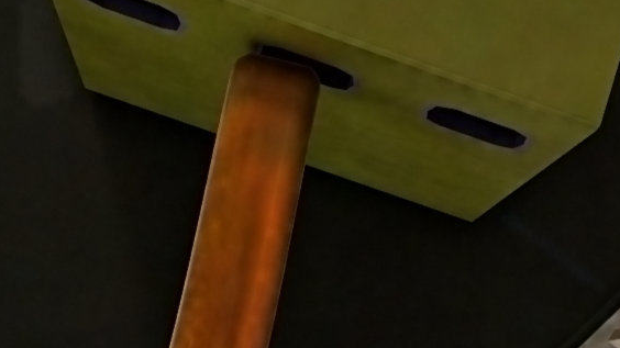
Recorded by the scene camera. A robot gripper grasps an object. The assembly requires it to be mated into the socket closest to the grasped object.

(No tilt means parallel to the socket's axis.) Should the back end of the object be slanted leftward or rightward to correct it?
It should be slanted leftward.

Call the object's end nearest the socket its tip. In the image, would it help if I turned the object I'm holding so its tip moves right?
Yes

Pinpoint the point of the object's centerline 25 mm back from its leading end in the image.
(225, 293)

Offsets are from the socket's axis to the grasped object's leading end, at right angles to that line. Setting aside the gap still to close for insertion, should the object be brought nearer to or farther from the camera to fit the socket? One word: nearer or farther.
farther

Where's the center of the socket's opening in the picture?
(305, 67)

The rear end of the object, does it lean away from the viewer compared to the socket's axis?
No

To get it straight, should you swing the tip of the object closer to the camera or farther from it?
closer

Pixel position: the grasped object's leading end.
(279, 63)

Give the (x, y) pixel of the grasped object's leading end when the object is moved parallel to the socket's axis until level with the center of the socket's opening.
(282, 55)

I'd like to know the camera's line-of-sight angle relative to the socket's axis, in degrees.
75.5°

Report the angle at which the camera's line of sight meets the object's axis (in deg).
73.0°

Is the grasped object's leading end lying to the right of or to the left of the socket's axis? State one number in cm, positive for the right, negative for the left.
-0.3

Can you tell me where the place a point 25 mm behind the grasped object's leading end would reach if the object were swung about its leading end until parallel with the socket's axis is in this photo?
(198, 287)

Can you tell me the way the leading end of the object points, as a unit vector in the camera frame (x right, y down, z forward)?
[0.19, -0.95, 0.26]
